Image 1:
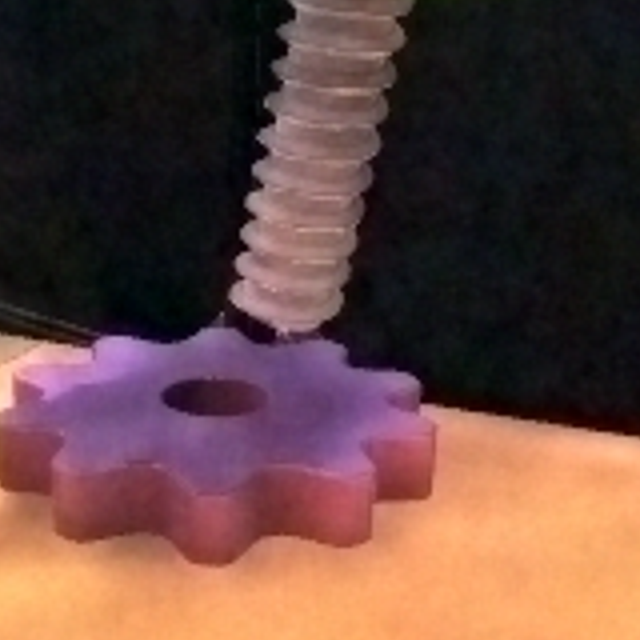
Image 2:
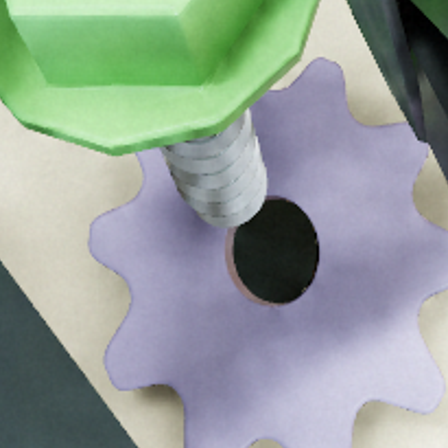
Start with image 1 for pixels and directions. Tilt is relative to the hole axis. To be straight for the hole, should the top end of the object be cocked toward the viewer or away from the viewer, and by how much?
Away from the viewer, 17°
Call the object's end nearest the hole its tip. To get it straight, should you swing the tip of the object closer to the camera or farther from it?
closer
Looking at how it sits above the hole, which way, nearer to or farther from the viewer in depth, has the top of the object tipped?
Toward the viewer
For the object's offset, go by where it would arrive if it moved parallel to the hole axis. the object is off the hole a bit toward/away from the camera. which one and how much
toward, 5.2 mm
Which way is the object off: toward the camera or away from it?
Toward the camera, 5.2 mm.
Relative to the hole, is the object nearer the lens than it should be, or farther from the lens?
Nearer
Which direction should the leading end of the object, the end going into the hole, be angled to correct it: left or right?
right
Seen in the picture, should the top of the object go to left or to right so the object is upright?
left
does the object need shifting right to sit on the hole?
no
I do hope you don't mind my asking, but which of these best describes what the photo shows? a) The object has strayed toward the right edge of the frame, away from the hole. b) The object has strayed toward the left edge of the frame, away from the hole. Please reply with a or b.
a
